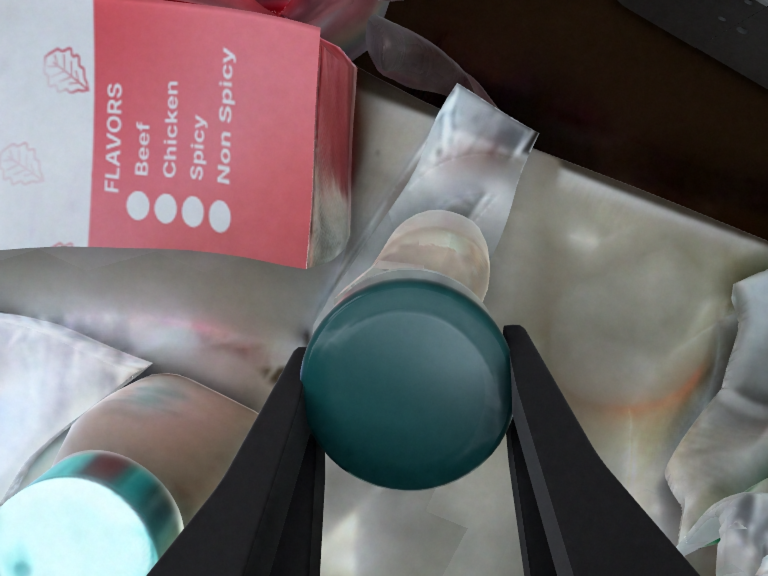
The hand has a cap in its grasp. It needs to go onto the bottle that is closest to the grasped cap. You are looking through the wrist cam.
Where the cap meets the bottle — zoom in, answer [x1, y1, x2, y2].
[300, 250, 560, 510]
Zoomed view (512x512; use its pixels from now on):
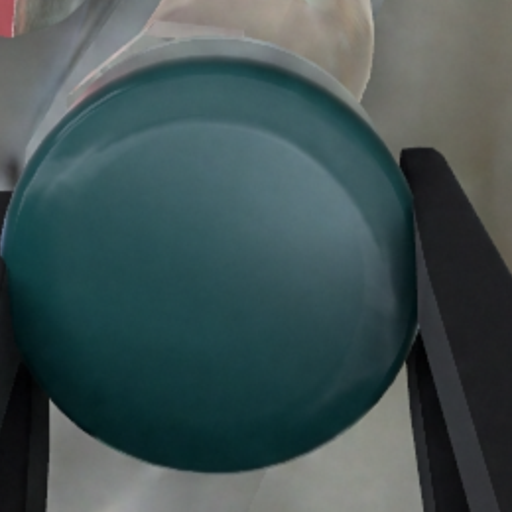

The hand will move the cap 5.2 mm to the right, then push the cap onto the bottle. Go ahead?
Not yet. That move goes the wrong way. Move the cap 5.2 mm to the left. Then push it straight on.
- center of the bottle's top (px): (180, 158)
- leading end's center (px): (216, 214)
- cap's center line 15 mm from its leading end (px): (212, 254)
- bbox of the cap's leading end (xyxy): [38, 35, 397, 386]
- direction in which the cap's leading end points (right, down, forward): [0.06, -0.13, 0.99]
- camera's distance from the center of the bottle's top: 15.4 cm

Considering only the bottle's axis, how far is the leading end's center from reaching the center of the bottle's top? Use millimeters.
Hard to tell from nearly end-on: probably 12 to 28 mm. A look from the side would settle it.
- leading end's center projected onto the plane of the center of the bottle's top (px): (224, 164)
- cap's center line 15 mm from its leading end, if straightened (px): (209, 255)
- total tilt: 1°
